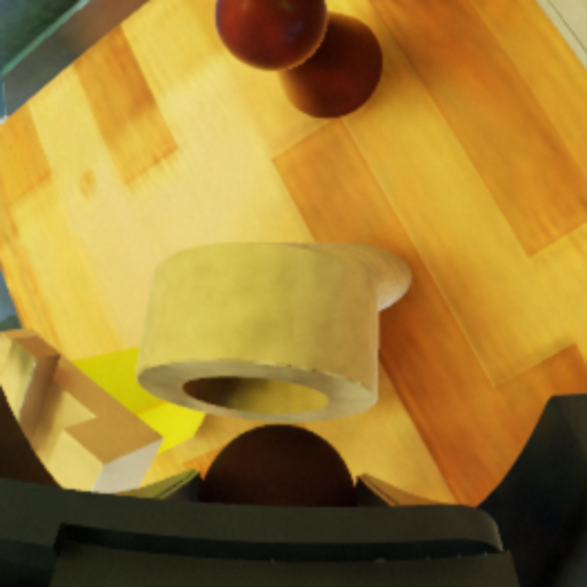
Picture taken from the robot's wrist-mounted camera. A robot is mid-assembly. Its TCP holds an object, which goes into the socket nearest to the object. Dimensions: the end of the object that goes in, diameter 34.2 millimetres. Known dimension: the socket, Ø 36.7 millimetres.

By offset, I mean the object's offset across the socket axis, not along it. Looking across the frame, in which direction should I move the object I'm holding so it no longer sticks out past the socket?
To the left.
